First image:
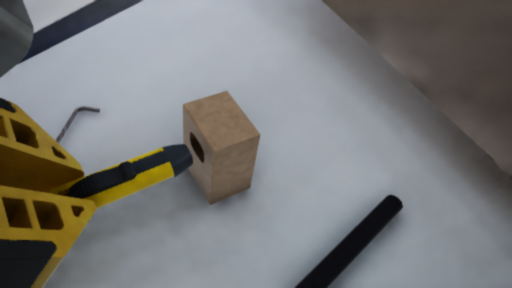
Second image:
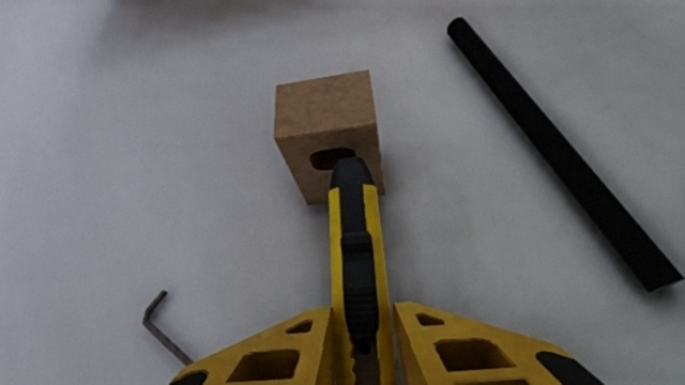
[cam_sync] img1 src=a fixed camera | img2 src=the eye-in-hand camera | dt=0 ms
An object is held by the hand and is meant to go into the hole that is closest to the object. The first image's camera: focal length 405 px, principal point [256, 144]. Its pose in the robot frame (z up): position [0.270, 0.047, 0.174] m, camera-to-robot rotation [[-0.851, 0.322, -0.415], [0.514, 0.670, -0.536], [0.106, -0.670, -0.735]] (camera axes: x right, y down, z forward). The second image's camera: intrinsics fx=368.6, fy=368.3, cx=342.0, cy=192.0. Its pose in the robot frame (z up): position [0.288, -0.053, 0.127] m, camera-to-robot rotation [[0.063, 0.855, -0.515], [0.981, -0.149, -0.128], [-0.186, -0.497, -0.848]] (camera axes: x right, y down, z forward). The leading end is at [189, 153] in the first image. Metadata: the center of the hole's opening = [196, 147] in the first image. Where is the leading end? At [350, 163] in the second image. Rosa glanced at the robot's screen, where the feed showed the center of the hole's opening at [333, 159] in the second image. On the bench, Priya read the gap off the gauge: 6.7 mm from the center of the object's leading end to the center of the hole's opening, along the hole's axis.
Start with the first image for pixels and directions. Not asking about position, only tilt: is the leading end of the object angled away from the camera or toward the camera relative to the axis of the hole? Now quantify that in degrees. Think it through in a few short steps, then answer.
If it were straight, the object would be seen about 75° from end-on
It's seen about 80° from end-on
Its tail end leans 80 - 75 = 5° away from the camera, so its leading end points toward the camera
=> Toward, 5°
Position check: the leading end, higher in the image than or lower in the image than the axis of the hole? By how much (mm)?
Lower, 1.6 mm
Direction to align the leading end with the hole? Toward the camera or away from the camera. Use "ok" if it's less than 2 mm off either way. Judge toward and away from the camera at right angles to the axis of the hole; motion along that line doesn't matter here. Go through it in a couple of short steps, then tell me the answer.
The first image: leading end at [189, 153], hole at [196, 147]
The second image: leading end at [350, 163], hole at [333, 159]
Let g be the gap along the axis, d the offset away from the first image's camera, and s the offset downward in the first image
s ≈ 1.6 mm
In the first image it looks 4.0 mm out along the axis: 0.96 g + 0.29 d = 4.0
In the second image it looks 5.5 mm across the axis (right is positive): -0.48 d + 0.88 s = 5.5
Solving: g = 6.7 mm, d = -8.5 mm
=> Away
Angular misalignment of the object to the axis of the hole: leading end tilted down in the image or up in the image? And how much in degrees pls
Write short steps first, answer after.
Leading end at [189, 153]
30 mm back along its center line: [124, 179]
If it were straight, that would be at [124, 177]
The difference has a component of 2.4 px down in the image
At about 2.36 px/mm, that's 2.4 / 2.36 = 1.0 mm
Its tail end leans asin(1.0 / 30) = 2° that way, so its leading end points up in the image
=> Up, 2°
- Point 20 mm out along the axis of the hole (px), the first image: [157, 161]
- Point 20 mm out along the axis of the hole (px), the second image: [336, 211]
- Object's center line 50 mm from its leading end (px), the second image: [363, 333]
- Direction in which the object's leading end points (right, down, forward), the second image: [-0.05, -0.90, 0.43]
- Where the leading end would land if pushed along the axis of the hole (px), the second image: [349, 146]
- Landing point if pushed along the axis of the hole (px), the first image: [203, 148]
